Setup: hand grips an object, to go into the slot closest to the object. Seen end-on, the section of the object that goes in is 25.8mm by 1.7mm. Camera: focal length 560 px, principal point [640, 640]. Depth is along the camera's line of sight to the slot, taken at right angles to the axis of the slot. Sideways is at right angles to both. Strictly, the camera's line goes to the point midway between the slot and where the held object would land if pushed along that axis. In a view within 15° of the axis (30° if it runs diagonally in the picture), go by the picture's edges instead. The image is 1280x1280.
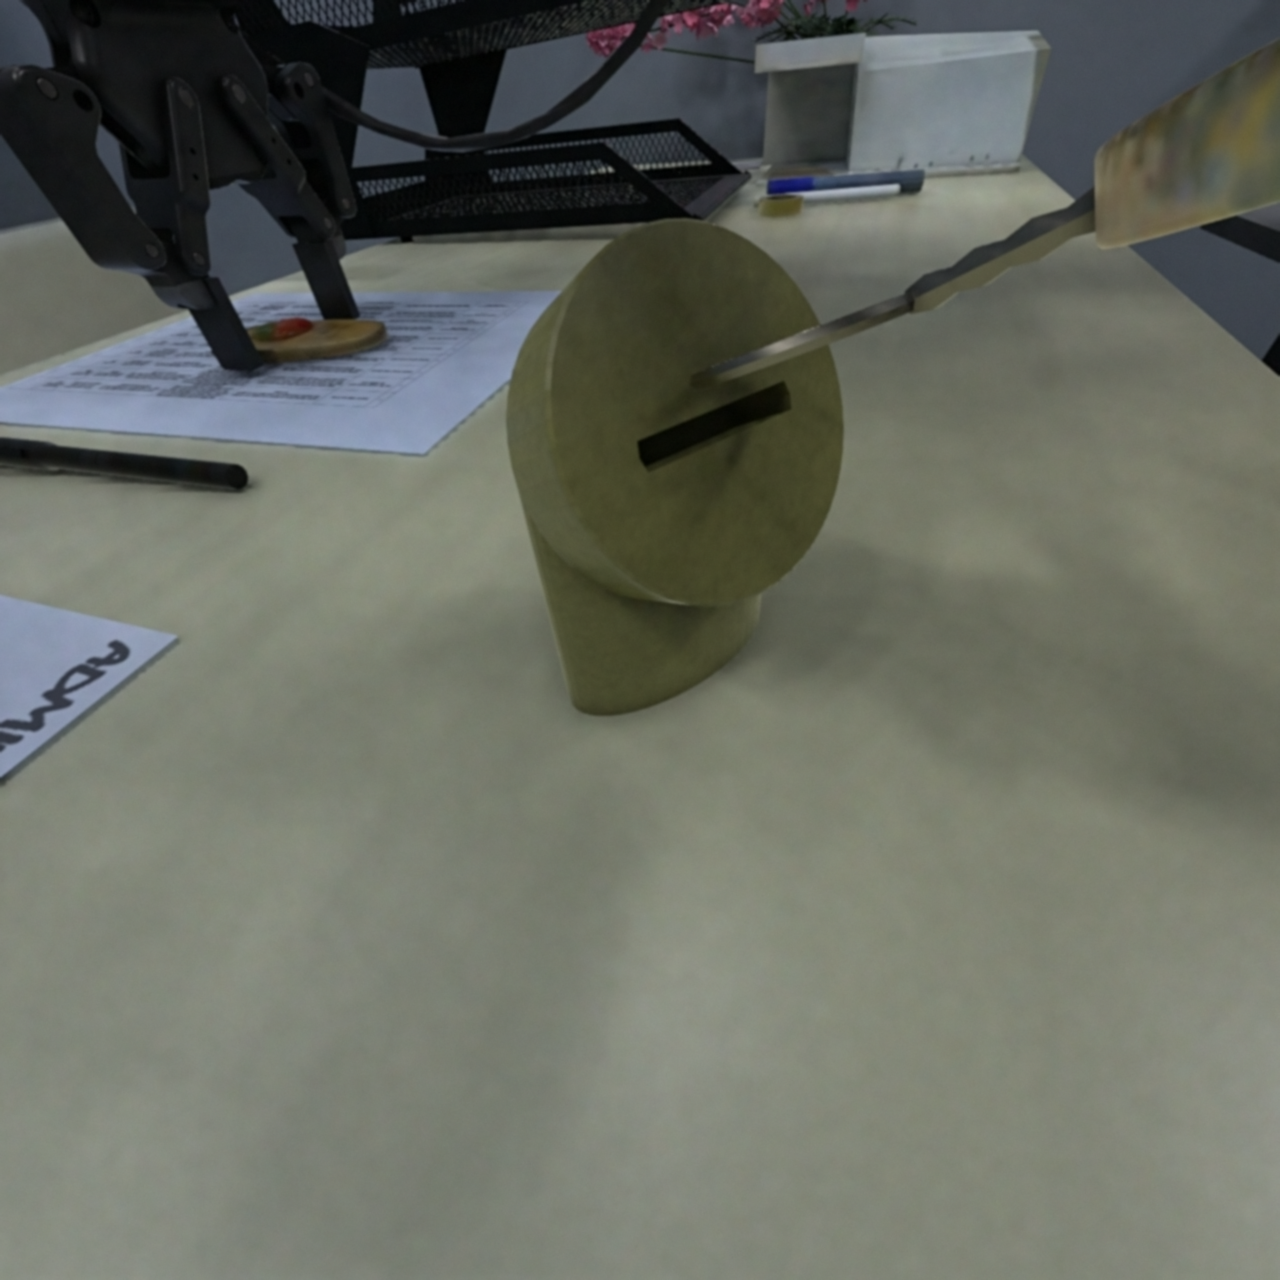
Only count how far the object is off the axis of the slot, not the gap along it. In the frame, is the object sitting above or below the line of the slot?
Above
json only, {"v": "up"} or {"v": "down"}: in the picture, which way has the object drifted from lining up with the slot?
{"v": "up"}
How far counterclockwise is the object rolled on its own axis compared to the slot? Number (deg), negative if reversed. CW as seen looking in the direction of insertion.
0
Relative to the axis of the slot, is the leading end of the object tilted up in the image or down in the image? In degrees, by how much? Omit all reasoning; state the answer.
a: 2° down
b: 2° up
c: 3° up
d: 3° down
c
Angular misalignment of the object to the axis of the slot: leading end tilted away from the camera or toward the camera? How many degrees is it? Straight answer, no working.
Away, 2°
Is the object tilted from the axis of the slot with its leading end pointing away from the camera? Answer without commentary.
Yes
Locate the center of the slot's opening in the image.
[720, 423]
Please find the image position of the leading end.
[727, 368]
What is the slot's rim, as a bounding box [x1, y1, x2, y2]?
[633, 379, 794, 474]
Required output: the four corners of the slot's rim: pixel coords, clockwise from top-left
[633, 442], [786, 379], [794, 408], [645, 474]
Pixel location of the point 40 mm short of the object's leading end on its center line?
[1066, 246]
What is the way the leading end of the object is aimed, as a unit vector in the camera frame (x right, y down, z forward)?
[-0.49, -0.19, 0.85]
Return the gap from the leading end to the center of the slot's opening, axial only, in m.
0.002 m
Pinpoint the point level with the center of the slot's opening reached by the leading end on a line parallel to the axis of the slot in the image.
[719, 371]
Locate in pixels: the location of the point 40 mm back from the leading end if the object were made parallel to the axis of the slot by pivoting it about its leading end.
[1074, 205]
